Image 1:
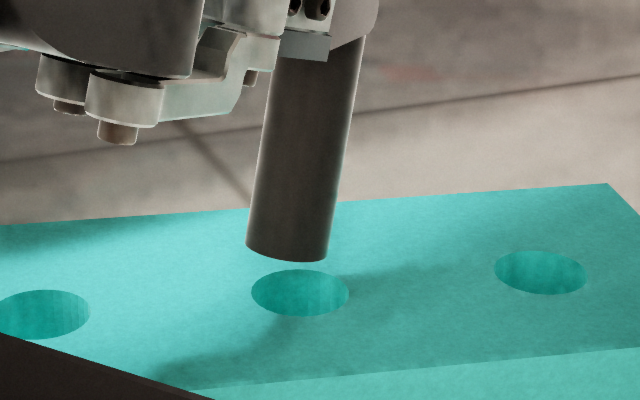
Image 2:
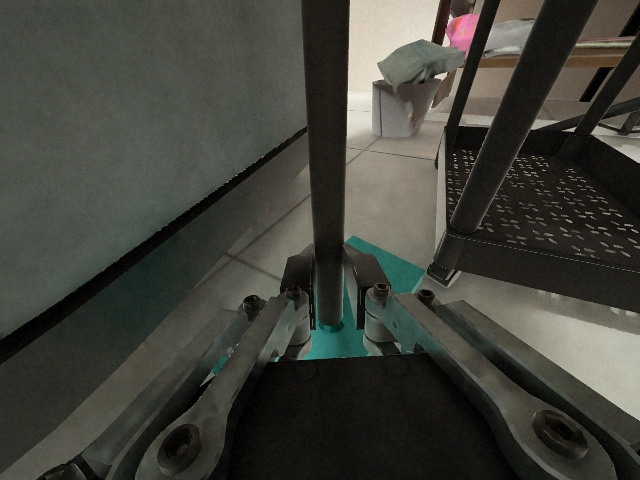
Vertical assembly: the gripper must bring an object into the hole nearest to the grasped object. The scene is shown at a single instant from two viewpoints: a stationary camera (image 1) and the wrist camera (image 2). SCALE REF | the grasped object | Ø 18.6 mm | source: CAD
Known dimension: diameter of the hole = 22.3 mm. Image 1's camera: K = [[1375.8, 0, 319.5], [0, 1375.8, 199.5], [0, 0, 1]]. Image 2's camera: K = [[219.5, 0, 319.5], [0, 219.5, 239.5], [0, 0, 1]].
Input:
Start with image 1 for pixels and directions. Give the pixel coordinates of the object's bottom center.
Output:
[285, 248]
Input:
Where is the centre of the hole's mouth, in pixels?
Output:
[300, 292]
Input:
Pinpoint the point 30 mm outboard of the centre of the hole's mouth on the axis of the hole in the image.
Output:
[302, 171]
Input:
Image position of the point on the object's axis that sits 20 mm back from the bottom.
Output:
[300, 162]
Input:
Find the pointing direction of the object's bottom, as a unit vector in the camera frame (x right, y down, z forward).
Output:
[-0.16, 0.95, 0.25]
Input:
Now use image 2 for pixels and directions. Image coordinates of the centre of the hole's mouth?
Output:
[331, 319]
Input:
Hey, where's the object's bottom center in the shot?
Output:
[329, 315]
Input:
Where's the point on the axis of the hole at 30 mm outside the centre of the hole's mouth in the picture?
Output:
[330, 296]
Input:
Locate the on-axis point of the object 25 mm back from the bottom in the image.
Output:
[329, 289]
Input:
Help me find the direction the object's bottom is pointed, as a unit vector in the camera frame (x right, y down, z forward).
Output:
[0.03, 0.89, 0.46]
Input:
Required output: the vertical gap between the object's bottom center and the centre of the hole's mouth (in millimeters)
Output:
12
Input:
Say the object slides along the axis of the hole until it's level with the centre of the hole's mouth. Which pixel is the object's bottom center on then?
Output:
[329, 324]
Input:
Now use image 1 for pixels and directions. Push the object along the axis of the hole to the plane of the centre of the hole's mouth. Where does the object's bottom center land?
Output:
[284, 297]
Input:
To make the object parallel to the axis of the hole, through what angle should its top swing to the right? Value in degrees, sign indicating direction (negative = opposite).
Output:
-8
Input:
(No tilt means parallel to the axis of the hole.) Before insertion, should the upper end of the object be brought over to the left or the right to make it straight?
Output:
left
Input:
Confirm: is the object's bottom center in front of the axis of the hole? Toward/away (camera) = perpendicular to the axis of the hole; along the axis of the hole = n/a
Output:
Yes
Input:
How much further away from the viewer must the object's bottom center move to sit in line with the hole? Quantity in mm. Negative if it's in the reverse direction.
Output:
3
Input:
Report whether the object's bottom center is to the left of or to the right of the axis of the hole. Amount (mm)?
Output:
3 mm left
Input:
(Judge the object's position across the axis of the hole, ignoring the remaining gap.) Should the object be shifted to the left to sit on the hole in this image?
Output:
No
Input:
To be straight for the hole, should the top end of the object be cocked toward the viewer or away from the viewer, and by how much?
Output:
Toward the viewer, 10°
